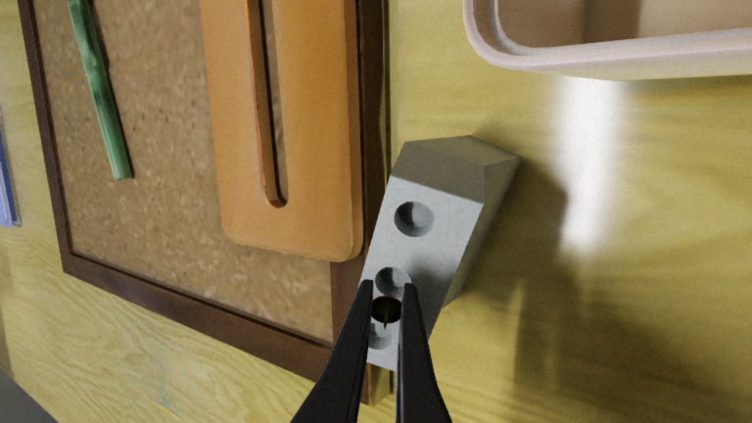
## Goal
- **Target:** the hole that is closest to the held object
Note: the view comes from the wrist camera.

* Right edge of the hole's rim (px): (411, 287)

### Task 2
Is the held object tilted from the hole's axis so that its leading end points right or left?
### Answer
Left

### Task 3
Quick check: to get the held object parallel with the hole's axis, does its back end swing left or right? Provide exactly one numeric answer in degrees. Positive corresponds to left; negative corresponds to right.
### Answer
7
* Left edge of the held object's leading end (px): (371, 301)
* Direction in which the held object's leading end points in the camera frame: [0.08, -0.49, 0.87]
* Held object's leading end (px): (386, 305)
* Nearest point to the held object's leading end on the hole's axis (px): (387, 304)

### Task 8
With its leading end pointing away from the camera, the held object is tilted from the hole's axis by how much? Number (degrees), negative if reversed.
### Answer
-1

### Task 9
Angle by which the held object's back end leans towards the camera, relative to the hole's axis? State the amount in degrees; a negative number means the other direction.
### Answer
-1
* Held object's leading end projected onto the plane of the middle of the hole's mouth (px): (392, 283)
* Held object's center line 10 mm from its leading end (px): (384, 327)
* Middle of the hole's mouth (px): (393, 282)
